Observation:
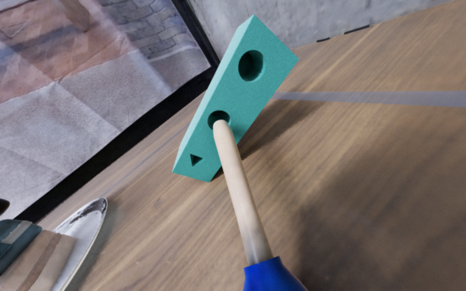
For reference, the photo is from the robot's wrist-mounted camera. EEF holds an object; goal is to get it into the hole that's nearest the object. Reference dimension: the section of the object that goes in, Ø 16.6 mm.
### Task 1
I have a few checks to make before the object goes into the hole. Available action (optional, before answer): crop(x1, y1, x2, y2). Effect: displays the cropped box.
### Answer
crop(180, 90, 280, 190)
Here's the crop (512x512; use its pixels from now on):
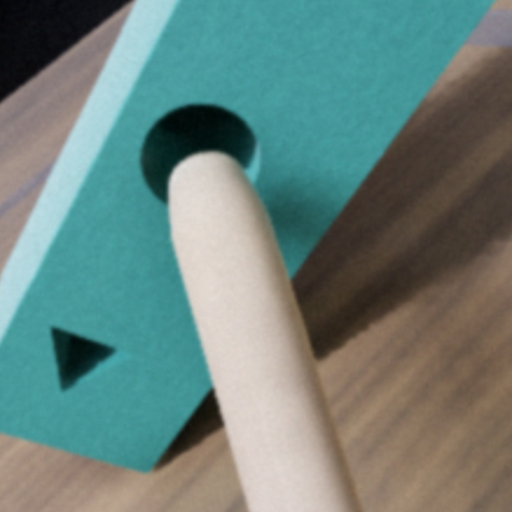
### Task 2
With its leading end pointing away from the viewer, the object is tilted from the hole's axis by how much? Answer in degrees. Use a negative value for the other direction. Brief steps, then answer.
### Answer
Leading end at (204, 175)
50 mm back along its center line: (274, 404)
If it were straight, that would be at (233, 352)
The difference has a component of 65.6 px away from the viewer
At about 5.67 px/mm, that's 65.6 / 5.67 = 11.6 mm
Its back end leans asin(11.6 / 50) = 13° that way, so its leading end points toward the viewer
=> -13
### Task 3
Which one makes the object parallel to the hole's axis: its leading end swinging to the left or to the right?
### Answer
right
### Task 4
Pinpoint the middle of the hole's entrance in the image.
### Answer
(201, 161)
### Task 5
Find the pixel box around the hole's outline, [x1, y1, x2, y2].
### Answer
[140, 104, 260, 213]
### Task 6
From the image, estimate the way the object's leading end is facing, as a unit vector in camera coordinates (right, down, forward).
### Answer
[-0.25, -0.72, 0.64]
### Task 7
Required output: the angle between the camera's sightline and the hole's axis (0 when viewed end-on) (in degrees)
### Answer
25 degrees
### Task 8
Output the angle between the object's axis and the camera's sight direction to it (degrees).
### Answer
40 degrees
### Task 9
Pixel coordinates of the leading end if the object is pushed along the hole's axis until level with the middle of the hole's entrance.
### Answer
(202, 161)
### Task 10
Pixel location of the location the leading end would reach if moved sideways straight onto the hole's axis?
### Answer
(203, 175)
